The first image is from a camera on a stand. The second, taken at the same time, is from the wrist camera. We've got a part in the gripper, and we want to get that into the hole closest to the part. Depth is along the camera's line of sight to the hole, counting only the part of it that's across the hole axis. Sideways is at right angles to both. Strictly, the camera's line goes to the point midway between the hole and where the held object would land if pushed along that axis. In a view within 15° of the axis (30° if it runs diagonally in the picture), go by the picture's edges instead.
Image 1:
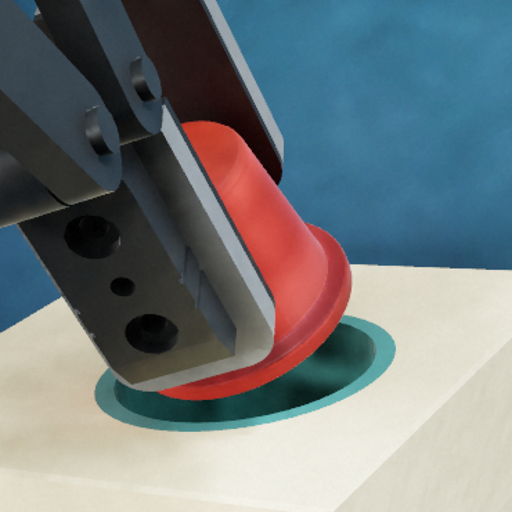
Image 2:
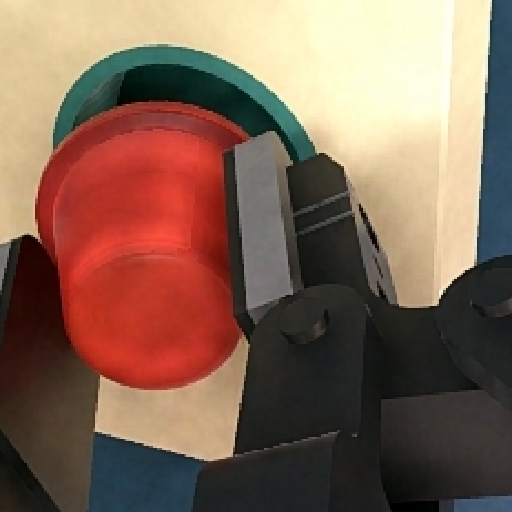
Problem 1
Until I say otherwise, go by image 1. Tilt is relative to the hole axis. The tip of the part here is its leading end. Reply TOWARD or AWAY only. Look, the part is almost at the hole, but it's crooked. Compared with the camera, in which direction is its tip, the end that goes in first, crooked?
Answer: AWAY

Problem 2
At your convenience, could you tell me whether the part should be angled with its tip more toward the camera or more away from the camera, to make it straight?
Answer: Toward

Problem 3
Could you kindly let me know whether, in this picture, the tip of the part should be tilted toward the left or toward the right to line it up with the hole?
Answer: The tip should be tilted toward the left.

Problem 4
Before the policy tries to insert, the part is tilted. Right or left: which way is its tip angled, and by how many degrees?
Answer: Right, 14.7 degrees
